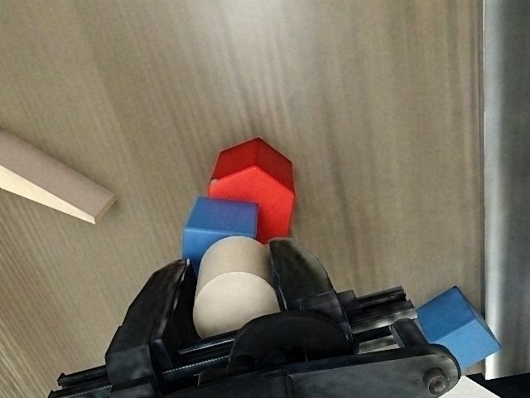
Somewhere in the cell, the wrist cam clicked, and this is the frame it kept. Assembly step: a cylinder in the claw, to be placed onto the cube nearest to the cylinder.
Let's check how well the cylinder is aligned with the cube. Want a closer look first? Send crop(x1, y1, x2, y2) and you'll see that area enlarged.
crop(110, 180, 320, 390)
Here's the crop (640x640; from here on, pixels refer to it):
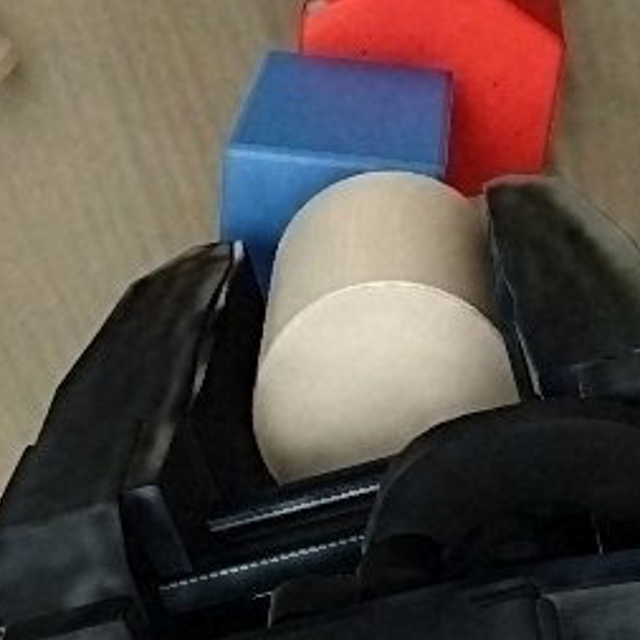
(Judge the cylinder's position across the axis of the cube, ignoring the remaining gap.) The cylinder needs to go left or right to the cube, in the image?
Left
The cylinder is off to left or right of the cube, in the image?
Right
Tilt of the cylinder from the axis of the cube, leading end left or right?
Left
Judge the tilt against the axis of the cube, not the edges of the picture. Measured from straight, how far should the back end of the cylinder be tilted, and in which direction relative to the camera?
8.2°, away from the camera
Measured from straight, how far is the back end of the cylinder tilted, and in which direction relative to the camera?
8.2°, toward the camera
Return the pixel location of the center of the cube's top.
(324, 259)
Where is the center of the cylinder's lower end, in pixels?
(386, 278)
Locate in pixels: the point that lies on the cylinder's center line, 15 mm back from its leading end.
(386, 340)
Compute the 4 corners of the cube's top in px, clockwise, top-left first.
(220, 142), (446, 171), (419, 366), (211, 341)
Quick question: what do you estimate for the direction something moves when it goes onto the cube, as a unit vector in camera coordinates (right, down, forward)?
[0.03, -0.43, 0.90]
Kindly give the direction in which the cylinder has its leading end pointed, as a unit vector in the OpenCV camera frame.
[-0.06, -0.31, 0.95]
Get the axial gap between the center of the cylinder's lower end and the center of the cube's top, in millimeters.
3.3
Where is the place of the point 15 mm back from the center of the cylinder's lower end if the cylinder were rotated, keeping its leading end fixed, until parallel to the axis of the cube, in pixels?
(375, 354)
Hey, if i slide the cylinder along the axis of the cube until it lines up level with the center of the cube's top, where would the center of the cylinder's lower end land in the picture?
(389, 263)
